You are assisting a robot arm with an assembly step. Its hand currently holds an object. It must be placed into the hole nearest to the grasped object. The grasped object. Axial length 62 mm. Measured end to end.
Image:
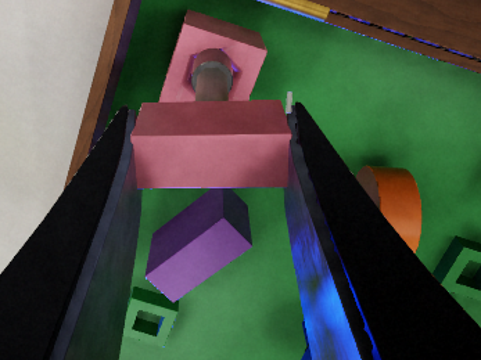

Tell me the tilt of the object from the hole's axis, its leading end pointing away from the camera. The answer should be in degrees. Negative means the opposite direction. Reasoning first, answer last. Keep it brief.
If it were straight, the object would be seen about 15° from end-on
It's seen about 17° from end-on
Its tail end leans 17 - 15 = 2° away from the camera, so its leading end points towards the camera
Answer: -2

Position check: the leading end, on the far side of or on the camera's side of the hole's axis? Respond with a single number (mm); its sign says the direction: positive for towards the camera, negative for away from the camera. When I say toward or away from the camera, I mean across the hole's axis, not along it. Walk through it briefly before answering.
Leading end at (212, 66), hole at (211, 77)
Gap along the axis ≈ 1.0 mm
Pushed straight in, it lands at (212, 65)
Its miss has a component of 12.3 px towards the camera
Scale that way ≈ 3.21 px/mm
Offset = 12.3 / 3.21 = 3.8 mm
Answer: 3.8

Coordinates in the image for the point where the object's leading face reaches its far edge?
(212, 84)

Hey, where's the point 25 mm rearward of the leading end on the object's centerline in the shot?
(211, 95)

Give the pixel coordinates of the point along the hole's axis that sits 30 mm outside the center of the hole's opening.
(211, 112)

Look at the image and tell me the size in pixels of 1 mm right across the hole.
3.3

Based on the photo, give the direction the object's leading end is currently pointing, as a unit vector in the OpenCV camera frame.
[0.07, -0.38, 0.92]

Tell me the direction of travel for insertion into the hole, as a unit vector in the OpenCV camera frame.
[0.07, -0.36, 0.93]

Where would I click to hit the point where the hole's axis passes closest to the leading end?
(211, 78)
